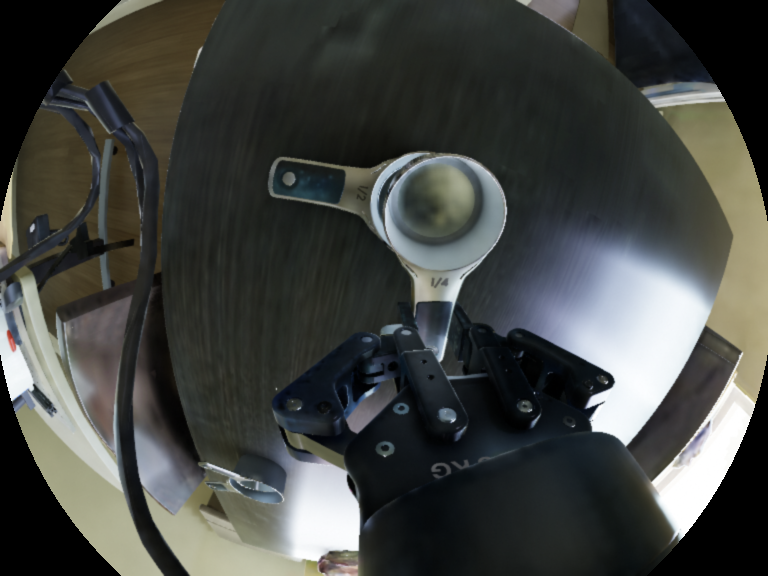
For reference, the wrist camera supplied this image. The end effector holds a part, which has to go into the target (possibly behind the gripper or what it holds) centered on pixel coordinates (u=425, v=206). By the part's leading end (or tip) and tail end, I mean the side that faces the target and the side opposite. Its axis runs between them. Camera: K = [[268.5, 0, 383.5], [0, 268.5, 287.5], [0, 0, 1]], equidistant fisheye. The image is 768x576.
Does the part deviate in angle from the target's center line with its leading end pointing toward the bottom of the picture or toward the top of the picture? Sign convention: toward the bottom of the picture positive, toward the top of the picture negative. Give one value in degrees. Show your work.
Leading end at [436, 201]
20 mm back along its center line: [444, 213]
If it were straight, that would be at [445, 203]
The difference has a component of 10.8 px toward the bottom of the picture
At about 2.1 px/mm, that's 10.8 / 2.1 = 5.1 mm
Its tail end leans asin(5.1 / 20) = 15° that way, so its leading end points toward the top of the picture
So: -15
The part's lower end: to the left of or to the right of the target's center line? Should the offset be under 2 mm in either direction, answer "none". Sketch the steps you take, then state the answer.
Leading end at [436, 201], target at [425, 206]
Gap along the axis ≈ 28.5 mm
Pushed straight in, it lands at [427, 199]
Its miss has a component of 1.7 px to the right
Scale that way ≈ 1.53 px/mm
Offset = 1.7 / 1.53 = 1.1 mm
So: none
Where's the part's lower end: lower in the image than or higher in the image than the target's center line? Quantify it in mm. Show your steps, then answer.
Leading end at [436, 201], target at [425, 206]
Gap along the axis ≈ 28.5 mm
Pushed straight in, it lands at [427, 199]
Its miss has a component of 7.2 px toward the top of the picture
Scale that way ≈ 1.53 px/mm
Offset = 7.2 / 1.53 = 4.7 mm
So: 4.7 mm higher
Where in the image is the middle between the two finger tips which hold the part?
[427, 315]
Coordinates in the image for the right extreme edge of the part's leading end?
[482, 204]
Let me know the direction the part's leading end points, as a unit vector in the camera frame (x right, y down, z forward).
[-0.01, -0.58, 0.81]
